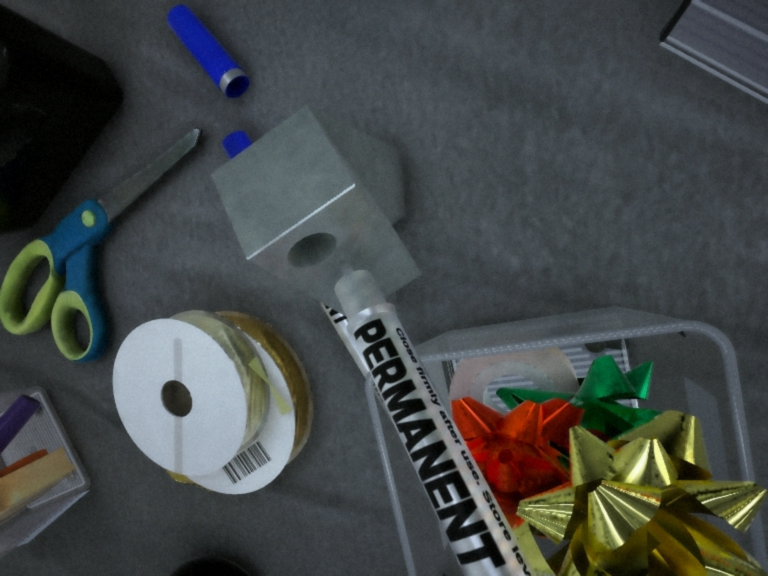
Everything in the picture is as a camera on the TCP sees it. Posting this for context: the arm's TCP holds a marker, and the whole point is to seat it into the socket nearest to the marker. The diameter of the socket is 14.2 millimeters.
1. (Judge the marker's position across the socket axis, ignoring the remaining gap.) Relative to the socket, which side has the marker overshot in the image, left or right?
Right
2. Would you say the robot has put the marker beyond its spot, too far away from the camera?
Yes
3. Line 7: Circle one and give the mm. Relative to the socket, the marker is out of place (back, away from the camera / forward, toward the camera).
Back, away from the camera, 9.1 mm
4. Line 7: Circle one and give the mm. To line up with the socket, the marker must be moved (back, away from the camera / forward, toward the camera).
Forward, toward the camera, 9.1 mm
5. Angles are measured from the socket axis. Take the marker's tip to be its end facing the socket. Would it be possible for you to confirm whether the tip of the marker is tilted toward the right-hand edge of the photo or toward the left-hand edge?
It is tilted toward the right-hand edge.
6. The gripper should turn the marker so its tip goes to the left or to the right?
So the tip goes to the left.
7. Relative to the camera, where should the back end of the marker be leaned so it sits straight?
Away from the camera
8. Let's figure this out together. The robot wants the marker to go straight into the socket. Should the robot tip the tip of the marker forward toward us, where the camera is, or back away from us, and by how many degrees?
Forward toward us, 5 degrees.
